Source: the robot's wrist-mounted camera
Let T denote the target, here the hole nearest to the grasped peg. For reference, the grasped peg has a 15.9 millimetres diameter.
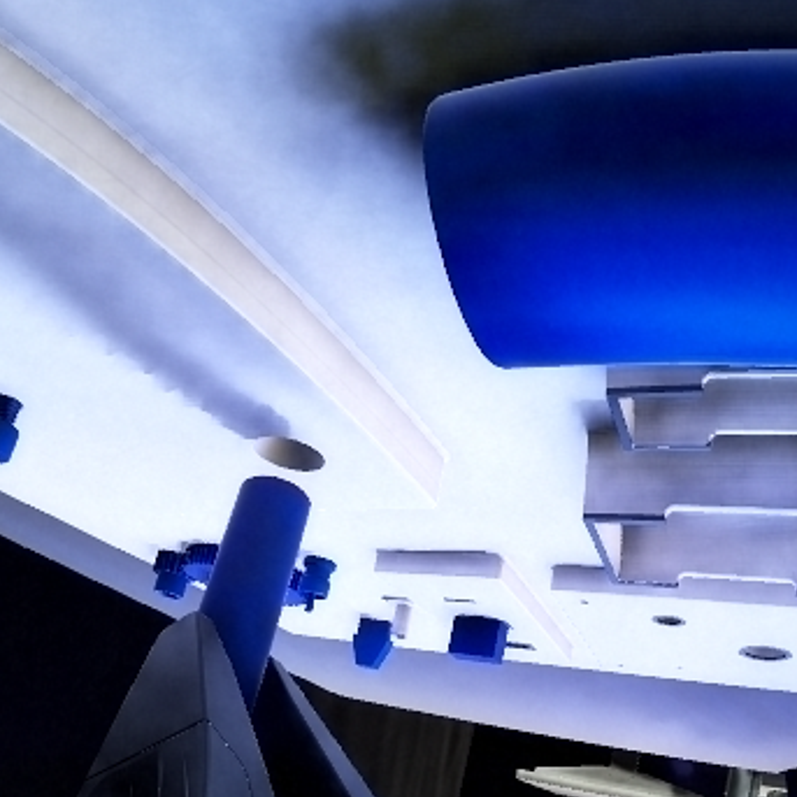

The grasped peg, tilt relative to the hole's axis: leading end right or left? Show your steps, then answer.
Leading end at (275, 495)
30 mm back along its center line: (236, 621)
If it were straight, that would be at (239, 629)
The difference has a component of 4.7 px left
At about 5.0 px/mm, that's 4.7 / 5.0 = 0.9 mm
Its rear end leans asin(0.9 / 30) = 2° that way, so its leading end points right
=> right
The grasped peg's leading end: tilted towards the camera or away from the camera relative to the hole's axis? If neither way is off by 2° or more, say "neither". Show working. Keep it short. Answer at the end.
If it were straight, the grasped peg would be seen about 70° from end-on
It's seen about 59° from end-on
Its rear end leans 70 - 59 = 11° towards the camera, so its leading end points away from the camera
=> away
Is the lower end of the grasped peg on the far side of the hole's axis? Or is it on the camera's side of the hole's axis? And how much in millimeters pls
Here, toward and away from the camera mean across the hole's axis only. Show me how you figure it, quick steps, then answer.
Leading end at (275, 495), hole at (288, 455)
Gap along the axis ≈ 12.6 mm
Pushed straight in, it lands at (289, 444)
Its miss has a component of 10.3 px towards the camera
Scale that way ≈ 1.83 px/mm
Offset = 10.3 / 1.83 = 5.6 mm
=> camera's side, 5.6 mm
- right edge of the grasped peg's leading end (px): (311, 506)
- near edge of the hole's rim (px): (292, 439)
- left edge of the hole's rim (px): (252, 445)
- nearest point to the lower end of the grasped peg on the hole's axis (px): (275, 504)
